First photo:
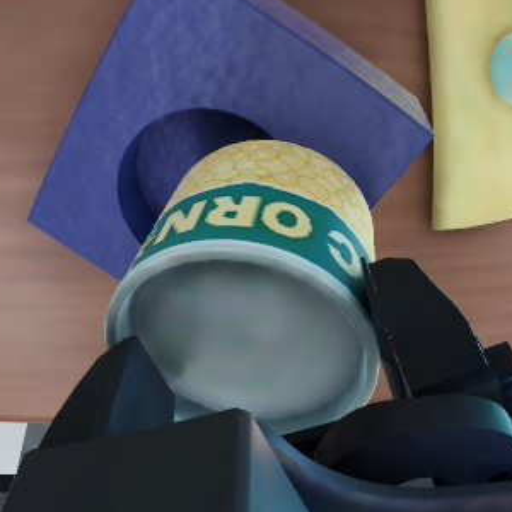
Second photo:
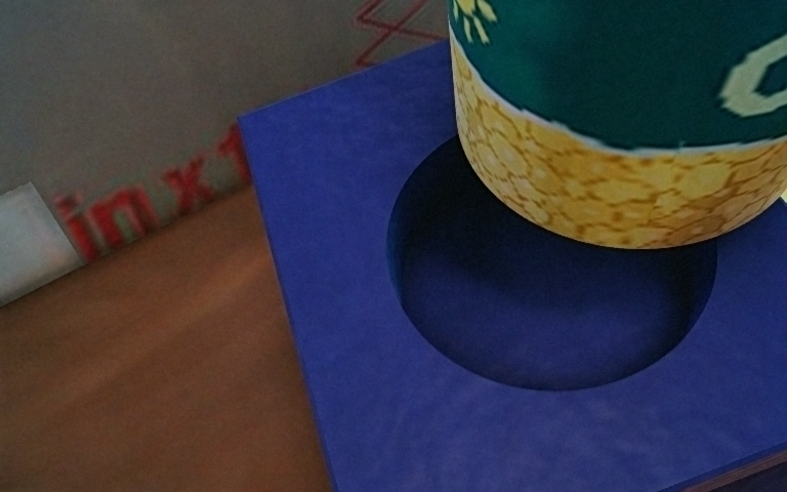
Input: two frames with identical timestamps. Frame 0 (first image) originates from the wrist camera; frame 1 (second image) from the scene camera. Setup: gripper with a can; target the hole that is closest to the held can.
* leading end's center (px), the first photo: (269, 234)
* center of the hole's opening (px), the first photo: (206, 200)
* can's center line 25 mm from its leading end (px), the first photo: (258, 281)
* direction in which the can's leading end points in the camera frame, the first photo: [0.16, -0.54, 0.83]
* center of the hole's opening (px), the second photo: (542, 233)
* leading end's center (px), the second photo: (621, 107)
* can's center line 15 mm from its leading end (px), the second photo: (636, 49)
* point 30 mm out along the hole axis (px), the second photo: (549, 142)
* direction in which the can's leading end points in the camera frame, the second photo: [0.15, 0.48, 0.87]
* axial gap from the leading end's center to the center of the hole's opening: 1.64 cm
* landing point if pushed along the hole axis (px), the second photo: (610, 158)
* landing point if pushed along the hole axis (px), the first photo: (275, 211)

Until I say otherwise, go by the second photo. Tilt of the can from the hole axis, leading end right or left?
left

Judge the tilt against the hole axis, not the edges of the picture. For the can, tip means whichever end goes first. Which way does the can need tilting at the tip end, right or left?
Right

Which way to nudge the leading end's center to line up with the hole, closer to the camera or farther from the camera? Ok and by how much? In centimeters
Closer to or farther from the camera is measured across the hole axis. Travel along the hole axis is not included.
2.15 cm closer

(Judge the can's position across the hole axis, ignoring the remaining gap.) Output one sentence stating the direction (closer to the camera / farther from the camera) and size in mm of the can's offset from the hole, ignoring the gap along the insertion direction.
The can is 21.5 mm farther from the camera.

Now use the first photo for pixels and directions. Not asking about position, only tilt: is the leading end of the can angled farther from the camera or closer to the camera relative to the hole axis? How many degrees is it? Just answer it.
2° closer

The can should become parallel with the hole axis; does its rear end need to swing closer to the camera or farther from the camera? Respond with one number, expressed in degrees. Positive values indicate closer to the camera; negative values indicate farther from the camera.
2
